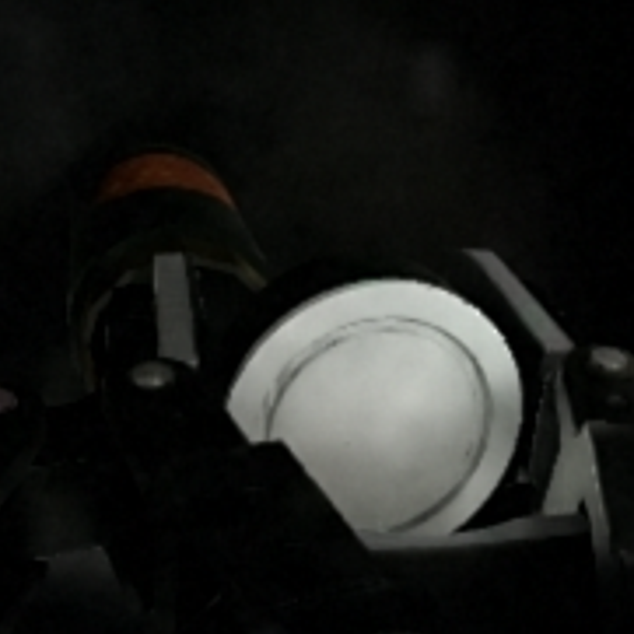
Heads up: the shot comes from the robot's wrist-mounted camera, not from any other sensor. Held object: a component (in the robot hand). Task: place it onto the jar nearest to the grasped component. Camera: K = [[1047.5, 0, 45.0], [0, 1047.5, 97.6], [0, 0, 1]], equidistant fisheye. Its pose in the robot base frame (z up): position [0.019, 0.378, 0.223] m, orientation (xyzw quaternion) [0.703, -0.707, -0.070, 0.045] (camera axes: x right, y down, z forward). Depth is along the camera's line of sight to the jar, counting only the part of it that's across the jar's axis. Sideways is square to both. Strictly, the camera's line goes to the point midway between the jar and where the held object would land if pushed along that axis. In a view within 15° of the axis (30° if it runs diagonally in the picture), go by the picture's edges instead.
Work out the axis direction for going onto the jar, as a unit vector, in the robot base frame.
[0.00, 0.00, -1.00]
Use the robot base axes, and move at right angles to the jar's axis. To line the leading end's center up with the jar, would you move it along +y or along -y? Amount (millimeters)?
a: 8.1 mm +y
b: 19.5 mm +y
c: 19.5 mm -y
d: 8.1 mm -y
b
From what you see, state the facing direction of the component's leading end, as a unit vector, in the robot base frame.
[-0.05, -0.01, -1.00]
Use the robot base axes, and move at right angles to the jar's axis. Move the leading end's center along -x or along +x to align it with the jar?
-x
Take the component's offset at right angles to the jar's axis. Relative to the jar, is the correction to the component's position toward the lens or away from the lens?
Away from the lens
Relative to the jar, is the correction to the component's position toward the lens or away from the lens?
Away from the lens
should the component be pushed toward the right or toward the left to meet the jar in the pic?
toward the left
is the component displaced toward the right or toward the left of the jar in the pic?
toward the right
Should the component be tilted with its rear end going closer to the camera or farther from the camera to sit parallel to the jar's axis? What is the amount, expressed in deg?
3° farther
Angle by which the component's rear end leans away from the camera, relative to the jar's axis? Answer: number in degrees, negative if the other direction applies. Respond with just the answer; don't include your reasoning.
-3
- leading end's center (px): [349, 390]
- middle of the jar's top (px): [184, 355]
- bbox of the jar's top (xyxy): [78, 255, 287, 448]
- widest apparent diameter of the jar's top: 210 px
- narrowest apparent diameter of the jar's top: 188 px
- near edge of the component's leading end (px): [304, 263]
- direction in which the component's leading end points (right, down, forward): [0.05, -0.11, 0.99]
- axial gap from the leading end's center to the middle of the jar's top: 35.8 mm
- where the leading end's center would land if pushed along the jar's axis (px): [299, 301]
